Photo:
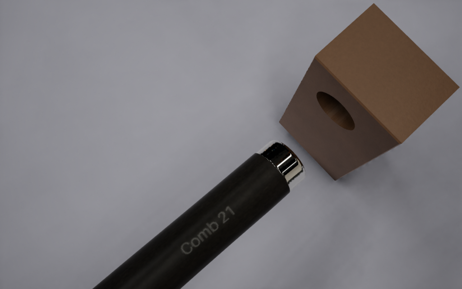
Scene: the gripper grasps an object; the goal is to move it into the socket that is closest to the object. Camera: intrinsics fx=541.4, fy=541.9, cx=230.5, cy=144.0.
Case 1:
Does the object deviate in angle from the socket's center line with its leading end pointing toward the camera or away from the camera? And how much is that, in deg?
7.0° away
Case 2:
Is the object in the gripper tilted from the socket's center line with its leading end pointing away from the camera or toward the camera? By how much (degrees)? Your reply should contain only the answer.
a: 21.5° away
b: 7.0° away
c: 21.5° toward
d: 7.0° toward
b
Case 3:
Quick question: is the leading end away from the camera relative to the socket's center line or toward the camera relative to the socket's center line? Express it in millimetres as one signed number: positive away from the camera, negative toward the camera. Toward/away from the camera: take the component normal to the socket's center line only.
-3
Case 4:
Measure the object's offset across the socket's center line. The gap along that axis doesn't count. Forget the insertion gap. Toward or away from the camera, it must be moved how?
Away from the camera
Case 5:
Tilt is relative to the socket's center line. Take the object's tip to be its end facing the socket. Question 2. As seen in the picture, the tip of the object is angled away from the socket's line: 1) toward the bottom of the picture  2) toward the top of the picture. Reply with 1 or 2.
1
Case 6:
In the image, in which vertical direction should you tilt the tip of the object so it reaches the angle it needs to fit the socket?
Up
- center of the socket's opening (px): (335, 111)
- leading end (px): (290, 157)
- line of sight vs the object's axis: 69.9°
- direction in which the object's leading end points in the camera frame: [0.75, -0.61, 0.28]
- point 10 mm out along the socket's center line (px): (316, 128)
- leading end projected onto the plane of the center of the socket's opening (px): (339, 111)
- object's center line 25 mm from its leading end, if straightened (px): (240, 204)
